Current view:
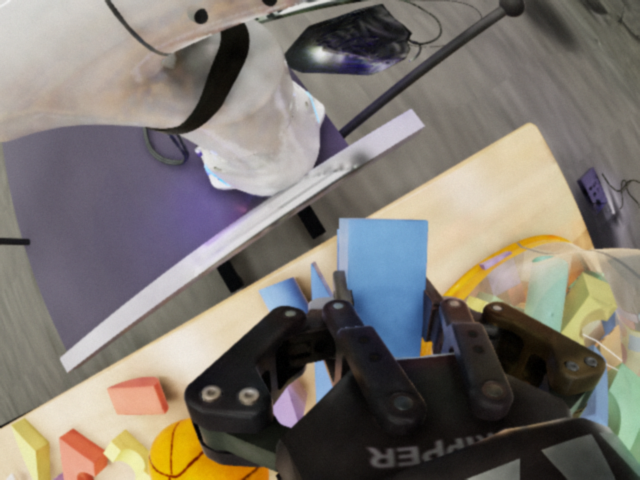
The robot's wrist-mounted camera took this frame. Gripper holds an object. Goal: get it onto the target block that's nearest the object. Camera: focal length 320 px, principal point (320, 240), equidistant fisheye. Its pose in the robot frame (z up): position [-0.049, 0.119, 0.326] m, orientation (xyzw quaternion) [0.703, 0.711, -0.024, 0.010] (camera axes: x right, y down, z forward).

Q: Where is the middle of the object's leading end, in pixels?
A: (365, 273)

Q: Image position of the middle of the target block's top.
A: (357, 270)

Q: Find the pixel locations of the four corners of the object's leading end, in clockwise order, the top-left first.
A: (338, 218), (392, 218), (389, 325), (337, 326)

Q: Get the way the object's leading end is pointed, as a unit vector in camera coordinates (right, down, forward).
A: [0.00, -0.07, 1.00]

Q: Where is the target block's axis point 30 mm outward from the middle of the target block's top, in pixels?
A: (360, 272)

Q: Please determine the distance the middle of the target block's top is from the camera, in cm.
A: 28.9 cm

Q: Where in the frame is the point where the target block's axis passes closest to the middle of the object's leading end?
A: (364, 277)

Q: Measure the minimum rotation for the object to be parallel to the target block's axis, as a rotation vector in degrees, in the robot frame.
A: [3, -5, 0]

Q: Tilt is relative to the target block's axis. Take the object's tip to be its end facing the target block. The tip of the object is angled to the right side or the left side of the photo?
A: It is angled to the left side.

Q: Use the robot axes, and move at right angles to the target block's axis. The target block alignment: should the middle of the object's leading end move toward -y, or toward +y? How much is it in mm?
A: 0 mm

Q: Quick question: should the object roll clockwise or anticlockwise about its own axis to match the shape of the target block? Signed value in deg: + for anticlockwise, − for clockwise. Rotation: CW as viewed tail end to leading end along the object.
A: 1

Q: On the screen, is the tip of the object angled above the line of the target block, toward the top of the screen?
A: Yes

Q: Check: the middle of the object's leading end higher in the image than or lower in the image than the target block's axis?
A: higher

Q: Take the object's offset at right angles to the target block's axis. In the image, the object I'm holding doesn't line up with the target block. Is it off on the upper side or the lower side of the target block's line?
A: upper

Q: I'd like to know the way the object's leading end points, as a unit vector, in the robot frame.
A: [-0.09, -0.05, -0.99]

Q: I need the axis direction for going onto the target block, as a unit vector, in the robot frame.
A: [0.00, 0.00, -1.00]
